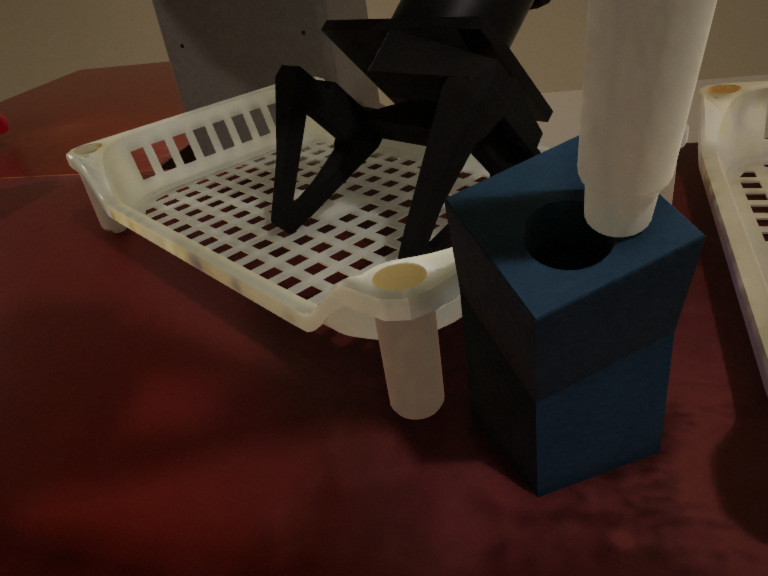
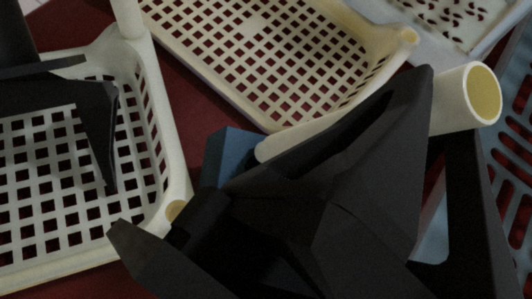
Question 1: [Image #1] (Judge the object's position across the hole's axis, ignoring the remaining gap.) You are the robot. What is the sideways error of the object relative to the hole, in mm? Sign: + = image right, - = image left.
+10 mm
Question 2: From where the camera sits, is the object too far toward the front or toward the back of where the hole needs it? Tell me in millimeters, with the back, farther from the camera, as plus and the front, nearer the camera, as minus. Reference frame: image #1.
+6 mm
